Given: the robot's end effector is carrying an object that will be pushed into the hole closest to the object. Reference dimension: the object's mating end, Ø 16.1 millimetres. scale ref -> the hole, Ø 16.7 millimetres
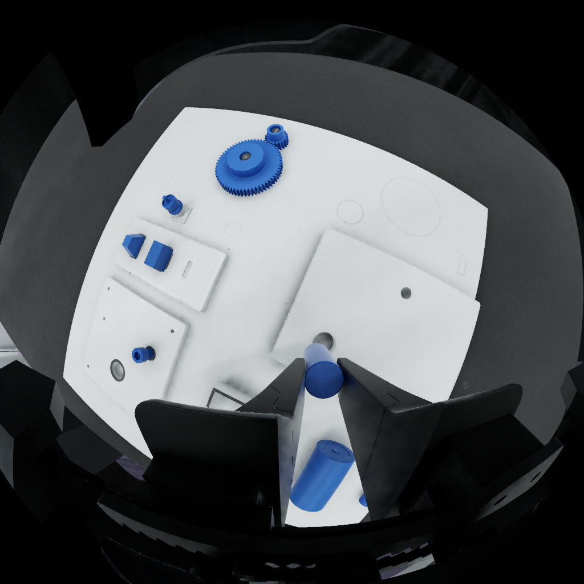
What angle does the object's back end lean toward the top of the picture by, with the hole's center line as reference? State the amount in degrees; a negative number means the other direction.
-2.7
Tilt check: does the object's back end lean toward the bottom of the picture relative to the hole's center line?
Yes
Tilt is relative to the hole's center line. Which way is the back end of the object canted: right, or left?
It's canted right.
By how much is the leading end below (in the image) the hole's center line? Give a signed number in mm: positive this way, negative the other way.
4.6
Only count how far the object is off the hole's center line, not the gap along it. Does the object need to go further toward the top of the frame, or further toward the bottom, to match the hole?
Further toward the top
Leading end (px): [316, 355]
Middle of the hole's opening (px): [324, 344]
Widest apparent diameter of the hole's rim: 24 px
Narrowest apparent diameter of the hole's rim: 23 px
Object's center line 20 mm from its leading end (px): [319, 363]
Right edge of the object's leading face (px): [329, 355]
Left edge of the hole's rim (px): [312, 344]
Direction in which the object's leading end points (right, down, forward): [0.03, 0.07, 1.00]
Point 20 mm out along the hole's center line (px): [326, 347]
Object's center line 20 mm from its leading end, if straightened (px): [317, 361]
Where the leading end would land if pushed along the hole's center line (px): [314, 350]
